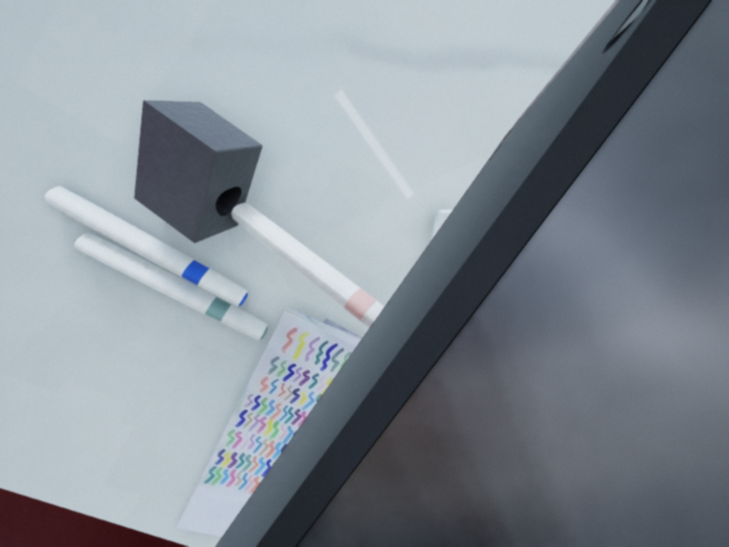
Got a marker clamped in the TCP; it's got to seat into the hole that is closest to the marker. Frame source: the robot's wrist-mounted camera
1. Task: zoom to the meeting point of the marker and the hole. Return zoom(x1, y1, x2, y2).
zoom(180, 140, 300, 260)
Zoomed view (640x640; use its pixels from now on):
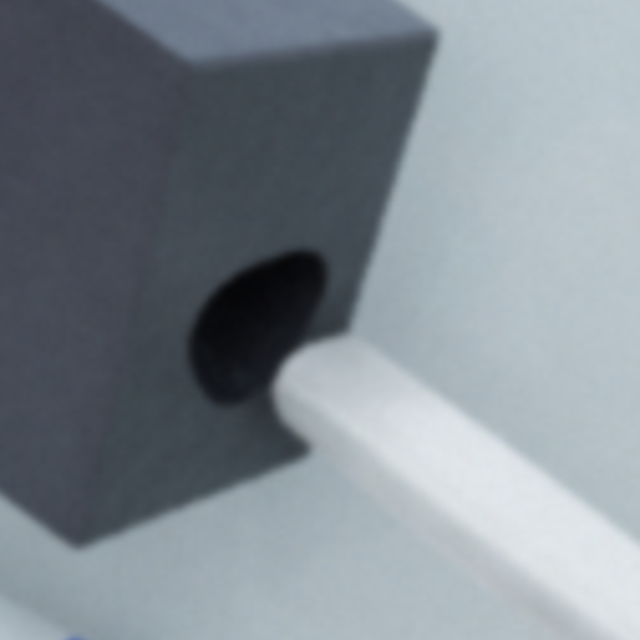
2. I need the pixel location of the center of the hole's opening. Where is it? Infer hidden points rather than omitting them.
(257, 326)
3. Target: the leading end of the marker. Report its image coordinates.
(311, 377)
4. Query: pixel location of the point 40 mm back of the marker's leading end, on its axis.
(584, 587)
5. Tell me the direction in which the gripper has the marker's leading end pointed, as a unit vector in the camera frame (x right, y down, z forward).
[-0.78, -0.59, 0.20]
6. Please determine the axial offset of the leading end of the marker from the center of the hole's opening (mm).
1.2 mm
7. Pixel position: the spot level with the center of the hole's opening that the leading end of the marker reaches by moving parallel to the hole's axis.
(303, 371)
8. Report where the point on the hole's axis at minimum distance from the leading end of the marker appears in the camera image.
(266, 333)
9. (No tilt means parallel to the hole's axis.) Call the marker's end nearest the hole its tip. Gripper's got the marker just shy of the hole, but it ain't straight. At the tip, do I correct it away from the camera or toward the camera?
Toward
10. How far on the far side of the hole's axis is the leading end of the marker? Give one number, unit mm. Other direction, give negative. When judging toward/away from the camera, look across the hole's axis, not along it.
+12.8
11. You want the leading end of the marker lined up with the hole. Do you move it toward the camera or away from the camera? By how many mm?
Toward, 12.8 mm
